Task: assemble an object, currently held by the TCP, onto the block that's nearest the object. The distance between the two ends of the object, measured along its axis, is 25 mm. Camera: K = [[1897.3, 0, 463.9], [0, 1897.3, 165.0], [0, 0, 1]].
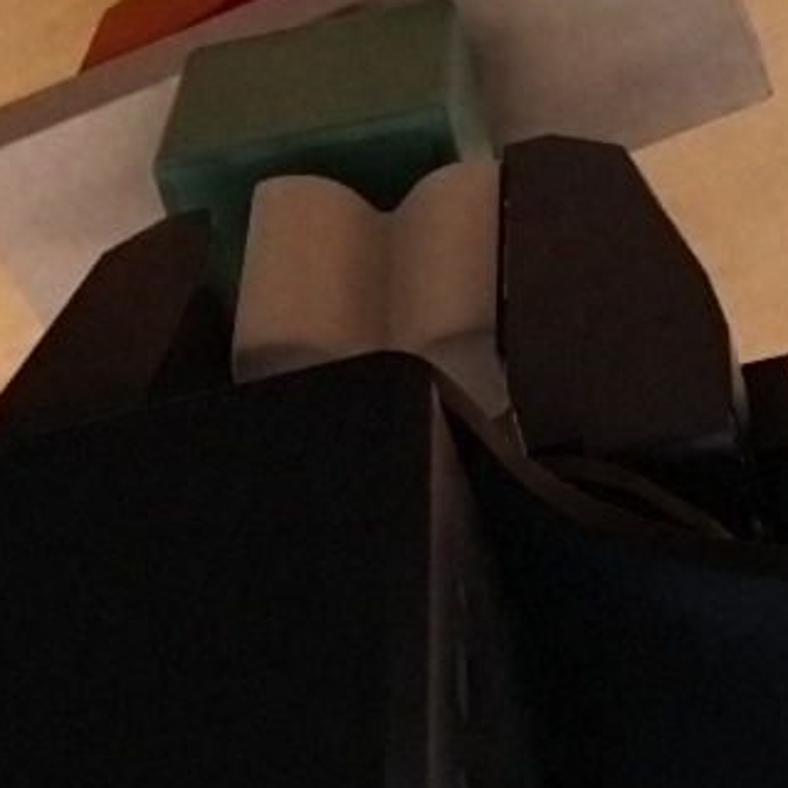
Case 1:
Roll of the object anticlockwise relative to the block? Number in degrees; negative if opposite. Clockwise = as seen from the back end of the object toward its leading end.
-8.3
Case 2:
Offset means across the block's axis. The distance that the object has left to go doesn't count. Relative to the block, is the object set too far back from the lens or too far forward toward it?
Too far forward toward the lens, 3.3 mm.
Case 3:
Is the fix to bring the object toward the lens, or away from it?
Away from the lens, 3.3 mm.
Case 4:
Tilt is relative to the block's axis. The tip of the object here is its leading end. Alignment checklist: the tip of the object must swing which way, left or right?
right
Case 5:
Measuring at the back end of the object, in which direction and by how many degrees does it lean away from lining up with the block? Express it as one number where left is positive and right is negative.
-1.9°
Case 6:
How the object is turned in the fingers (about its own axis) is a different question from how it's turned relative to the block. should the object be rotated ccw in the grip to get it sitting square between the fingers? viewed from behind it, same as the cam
yes
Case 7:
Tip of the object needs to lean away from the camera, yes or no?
Yes
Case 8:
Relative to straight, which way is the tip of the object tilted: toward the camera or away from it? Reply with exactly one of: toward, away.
toward
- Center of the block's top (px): (329, 267)
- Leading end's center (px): (395, 270)
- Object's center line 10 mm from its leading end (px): (393, 336)
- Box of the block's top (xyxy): [145, 109, 503, 411]
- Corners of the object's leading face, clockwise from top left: (250, 170), (516, 153), (530, 364), (282, 379)
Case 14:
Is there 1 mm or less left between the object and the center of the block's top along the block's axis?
No
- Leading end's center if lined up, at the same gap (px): (325, 293)
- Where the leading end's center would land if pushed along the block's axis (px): (397, 244)
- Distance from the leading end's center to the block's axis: 7.1 mm
